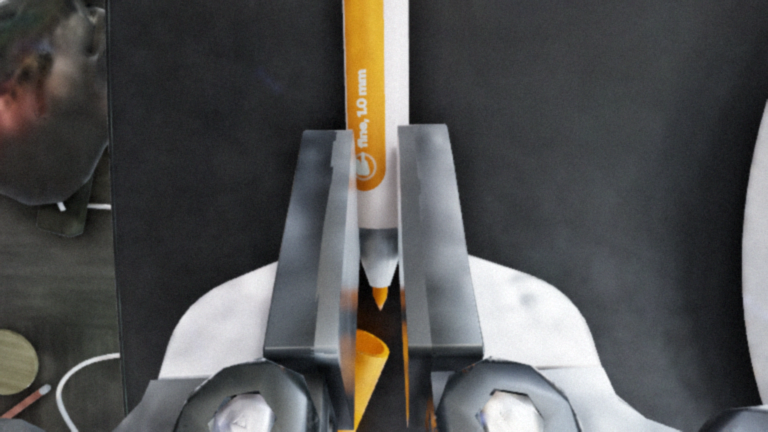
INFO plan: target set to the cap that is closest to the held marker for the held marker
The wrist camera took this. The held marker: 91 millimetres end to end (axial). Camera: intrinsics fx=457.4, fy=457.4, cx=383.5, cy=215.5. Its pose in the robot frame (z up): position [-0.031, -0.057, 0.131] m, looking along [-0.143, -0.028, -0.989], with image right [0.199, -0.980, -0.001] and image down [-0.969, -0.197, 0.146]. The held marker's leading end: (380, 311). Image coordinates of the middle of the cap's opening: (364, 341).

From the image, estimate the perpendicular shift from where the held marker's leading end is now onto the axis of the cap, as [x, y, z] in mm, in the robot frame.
[0.0, 0.2, -3.3]
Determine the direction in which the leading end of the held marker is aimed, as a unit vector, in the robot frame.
[-0.98, -0.21, -0.02]
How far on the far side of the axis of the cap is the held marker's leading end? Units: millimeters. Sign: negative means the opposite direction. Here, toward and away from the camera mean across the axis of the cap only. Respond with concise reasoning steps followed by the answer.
Leading end at (380, 311), cap at (364, 341)
Gap along the axis ≈ 7.8 mm
Pushed straight in, it lands at (364, 349)
Its miss has a component of 7.2 px towards the camera
Scale that way ≈ 2.23 px/mm
Offset = 7.2 / 2.23 = 3.2 mm
=> -3.2
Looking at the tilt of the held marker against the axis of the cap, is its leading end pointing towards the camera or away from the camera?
Away
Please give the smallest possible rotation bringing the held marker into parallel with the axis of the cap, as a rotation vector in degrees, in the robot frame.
[0, 1, -23]
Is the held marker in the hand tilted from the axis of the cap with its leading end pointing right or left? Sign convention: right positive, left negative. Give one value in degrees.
23
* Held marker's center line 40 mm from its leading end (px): (376, 79)
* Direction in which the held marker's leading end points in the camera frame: [0.02, 0.99, 0.17]
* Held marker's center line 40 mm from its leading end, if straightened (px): (470, 98)
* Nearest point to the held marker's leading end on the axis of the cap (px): (379, 304)
